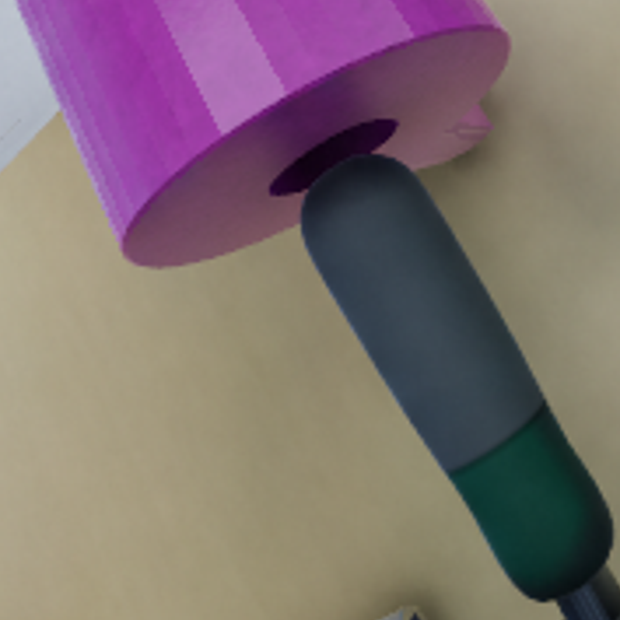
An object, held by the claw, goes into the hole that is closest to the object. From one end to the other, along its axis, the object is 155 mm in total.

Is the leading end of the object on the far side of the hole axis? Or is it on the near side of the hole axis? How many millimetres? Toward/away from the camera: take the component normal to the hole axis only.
Unclear from this view: somewhere between 4.0 mm to the near side and 7.0 mm to the far side. I'd look again from closer, or from another side.
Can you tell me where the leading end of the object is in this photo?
(338, 167)
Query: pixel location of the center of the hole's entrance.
(335, 157)
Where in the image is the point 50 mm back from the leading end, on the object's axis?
(498, 446)
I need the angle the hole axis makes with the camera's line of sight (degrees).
75°
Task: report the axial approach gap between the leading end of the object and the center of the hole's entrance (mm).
2.1 mm
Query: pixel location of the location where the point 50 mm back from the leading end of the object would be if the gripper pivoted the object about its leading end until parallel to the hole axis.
(495, 449)
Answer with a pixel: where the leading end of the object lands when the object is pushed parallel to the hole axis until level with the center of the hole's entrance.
(332, 156)
